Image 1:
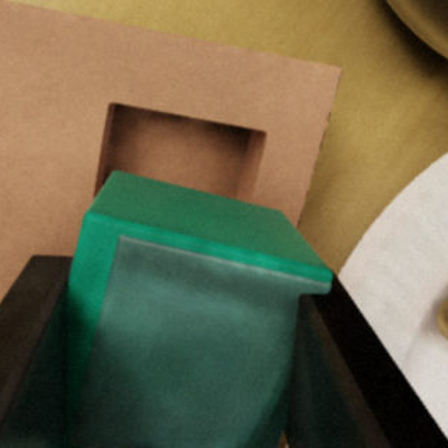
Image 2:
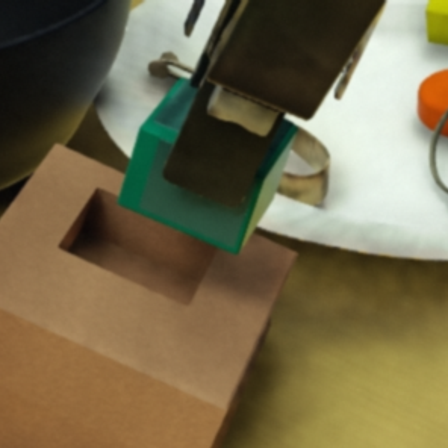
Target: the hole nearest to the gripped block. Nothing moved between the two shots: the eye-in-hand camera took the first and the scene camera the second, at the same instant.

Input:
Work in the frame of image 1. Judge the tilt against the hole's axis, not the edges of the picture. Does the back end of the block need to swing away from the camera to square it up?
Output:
Yes
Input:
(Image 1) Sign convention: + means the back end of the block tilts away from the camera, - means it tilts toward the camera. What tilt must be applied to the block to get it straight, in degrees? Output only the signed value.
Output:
+4.0
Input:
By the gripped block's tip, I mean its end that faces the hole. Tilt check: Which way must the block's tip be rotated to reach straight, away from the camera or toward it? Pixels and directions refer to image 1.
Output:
The tip must be rotated 4.0° toward the camera.
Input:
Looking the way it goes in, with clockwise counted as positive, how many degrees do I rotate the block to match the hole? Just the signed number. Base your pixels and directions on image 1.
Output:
-3.4
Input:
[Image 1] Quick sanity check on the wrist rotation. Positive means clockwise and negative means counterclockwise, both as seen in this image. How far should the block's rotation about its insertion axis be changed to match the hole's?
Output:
-3.4°
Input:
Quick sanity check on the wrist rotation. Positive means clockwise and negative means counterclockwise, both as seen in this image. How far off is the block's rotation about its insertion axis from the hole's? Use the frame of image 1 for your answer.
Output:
3.4°
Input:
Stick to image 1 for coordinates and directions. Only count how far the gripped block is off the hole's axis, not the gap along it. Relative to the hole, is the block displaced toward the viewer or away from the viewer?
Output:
Away from the viewer
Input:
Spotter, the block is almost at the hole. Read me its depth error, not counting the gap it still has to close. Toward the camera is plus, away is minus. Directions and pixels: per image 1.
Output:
-9 mm
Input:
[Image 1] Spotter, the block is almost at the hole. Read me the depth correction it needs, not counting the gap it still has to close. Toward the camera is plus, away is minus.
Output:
+9 mm
